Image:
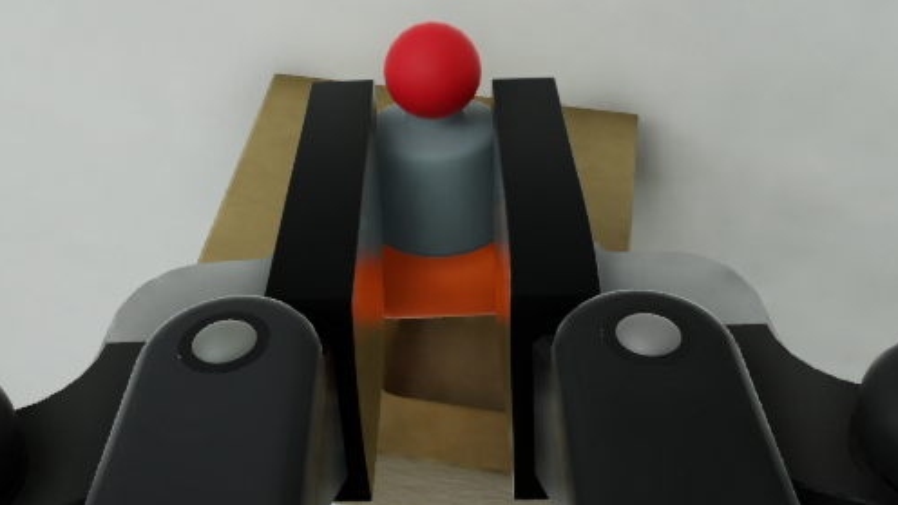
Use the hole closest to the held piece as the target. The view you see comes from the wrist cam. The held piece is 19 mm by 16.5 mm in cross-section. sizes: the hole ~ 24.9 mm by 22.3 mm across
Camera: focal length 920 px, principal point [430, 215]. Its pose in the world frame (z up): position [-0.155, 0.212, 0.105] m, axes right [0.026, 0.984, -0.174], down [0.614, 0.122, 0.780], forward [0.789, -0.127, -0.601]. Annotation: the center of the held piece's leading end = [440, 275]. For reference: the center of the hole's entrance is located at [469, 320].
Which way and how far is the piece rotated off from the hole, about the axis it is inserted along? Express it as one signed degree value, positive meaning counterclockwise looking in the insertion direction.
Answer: +12°
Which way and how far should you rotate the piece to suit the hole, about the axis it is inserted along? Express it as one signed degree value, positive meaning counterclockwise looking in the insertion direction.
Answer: -12°
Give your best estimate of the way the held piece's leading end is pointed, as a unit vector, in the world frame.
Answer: [0.95, 0.07, 0.31]
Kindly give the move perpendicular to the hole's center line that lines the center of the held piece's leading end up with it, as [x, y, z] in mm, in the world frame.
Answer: [0.0, 3.1, -3.6]
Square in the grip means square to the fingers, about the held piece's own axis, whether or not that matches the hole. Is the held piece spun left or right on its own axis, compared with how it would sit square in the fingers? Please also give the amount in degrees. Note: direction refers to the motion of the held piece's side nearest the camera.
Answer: 1 degree right
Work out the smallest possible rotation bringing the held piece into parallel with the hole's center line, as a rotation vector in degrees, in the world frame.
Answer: [0, 18, -4]
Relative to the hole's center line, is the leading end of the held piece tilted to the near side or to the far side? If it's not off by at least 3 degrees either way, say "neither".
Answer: Near side
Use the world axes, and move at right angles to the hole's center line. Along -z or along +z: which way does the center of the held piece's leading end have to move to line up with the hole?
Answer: -z
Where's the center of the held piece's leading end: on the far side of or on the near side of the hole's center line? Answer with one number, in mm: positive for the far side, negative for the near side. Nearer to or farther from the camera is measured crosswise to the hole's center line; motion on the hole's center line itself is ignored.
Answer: -3
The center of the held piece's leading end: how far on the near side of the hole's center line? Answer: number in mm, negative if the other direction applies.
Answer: +3
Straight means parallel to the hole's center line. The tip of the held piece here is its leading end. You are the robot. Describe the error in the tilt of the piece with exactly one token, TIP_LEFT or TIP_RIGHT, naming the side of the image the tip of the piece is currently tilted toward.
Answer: TIP_RIGHT
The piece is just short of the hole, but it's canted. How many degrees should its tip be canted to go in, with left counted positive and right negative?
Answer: +2°
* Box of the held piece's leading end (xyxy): [371, 228, 513, 328]
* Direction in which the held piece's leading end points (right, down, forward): [0.04, 0.83, 0.55]
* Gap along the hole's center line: 15 mm
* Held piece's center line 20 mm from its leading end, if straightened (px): [437, 162]
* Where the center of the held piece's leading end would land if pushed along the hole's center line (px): [441, 340]
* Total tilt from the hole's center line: 19 degrees
